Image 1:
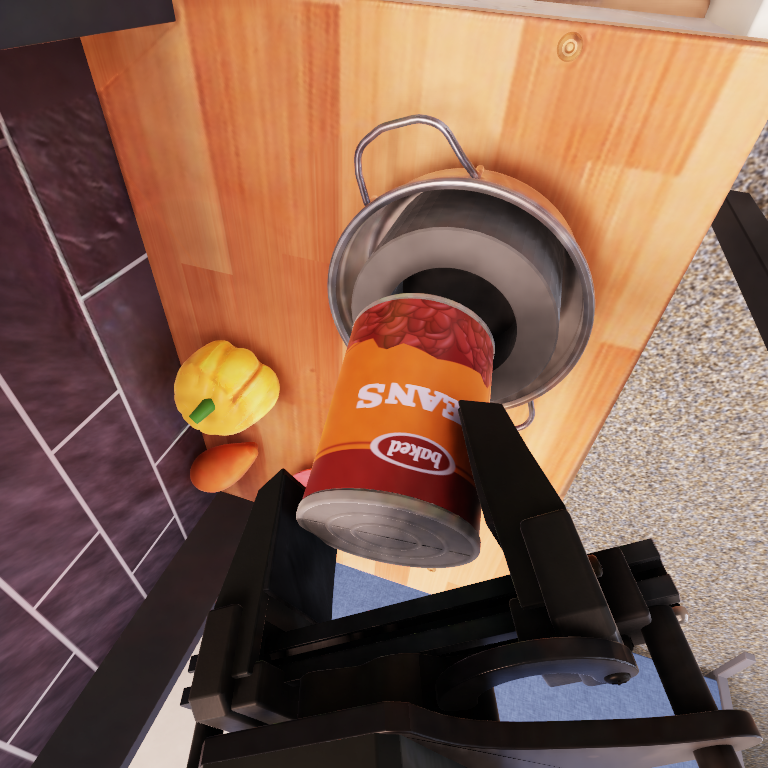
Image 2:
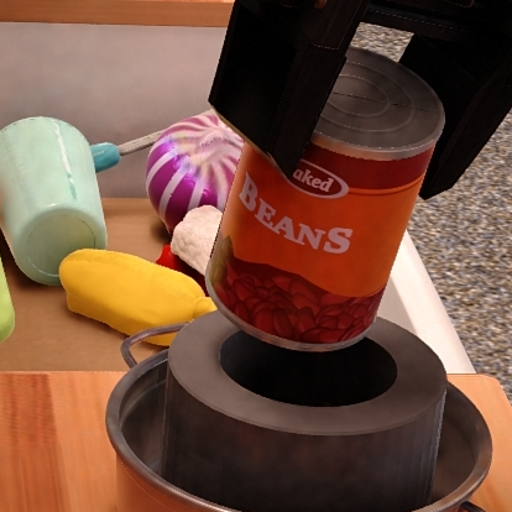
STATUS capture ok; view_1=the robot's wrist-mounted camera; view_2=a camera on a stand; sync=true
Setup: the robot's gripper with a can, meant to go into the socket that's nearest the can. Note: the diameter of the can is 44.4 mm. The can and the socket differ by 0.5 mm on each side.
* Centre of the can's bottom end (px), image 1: (422, 344)
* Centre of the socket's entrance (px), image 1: (448, 328)
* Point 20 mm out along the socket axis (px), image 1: (435, 364)
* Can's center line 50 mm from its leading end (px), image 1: (394, 494)
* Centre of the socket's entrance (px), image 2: (307, 362)
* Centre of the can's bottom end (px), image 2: (290, 294)
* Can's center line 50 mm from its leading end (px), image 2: (342, 133)
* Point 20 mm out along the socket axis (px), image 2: (315, 291)
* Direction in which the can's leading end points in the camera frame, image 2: [-0.22, 0.77, 0.59]
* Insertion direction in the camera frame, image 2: [-0.07, 0.90, 0.44]
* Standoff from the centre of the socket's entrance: 17.1 mm
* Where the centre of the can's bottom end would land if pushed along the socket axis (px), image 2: (284, 354)
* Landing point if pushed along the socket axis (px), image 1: (434, 315)
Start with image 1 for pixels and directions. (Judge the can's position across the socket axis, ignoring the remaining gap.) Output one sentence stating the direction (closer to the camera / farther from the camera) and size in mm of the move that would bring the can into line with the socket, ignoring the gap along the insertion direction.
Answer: Move it 3.1 mm farther from the camera.
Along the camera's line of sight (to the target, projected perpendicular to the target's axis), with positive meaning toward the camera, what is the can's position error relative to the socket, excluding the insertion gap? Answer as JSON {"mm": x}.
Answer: {"mm": 3.1}
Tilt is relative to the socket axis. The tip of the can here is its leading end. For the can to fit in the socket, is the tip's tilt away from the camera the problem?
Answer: No
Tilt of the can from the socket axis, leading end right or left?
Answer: Left
